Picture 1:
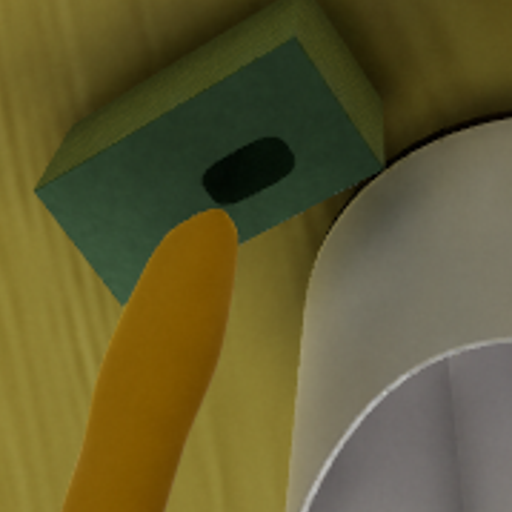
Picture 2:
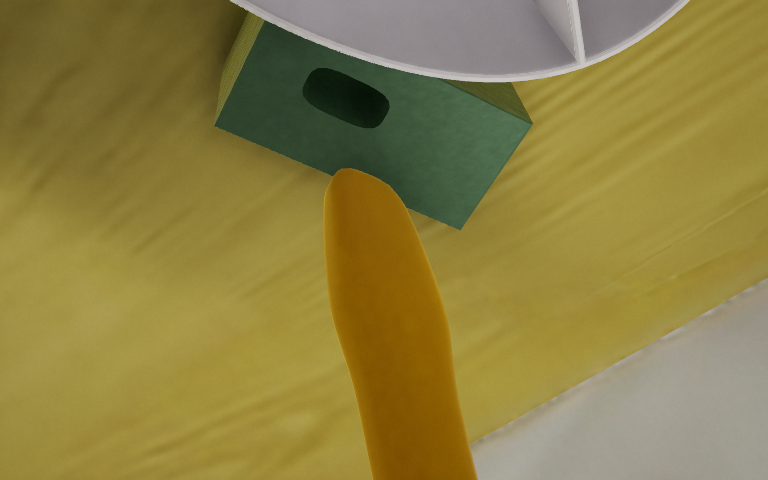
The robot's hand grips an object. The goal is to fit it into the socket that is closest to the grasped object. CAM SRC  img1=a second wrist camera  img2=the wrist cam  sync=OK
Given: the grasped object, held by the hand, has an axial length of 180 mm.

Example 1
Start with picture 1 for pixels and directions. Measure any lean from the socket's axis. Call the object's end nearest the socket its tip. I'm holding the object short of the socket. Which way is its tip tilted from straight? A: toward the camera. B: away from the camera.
A
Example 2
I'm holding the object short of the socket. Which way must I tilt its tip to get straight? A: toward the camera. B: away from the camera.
B
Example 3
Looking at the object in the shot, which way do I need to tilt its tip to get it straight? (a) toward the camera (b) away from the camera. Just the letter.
b
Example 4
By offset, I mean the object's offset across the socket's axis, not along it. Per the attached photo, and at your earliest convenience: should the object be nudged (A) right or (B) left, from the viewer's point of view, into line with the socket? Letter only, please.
A
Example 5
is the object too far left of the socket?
yes
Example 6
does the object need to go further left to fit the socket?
no
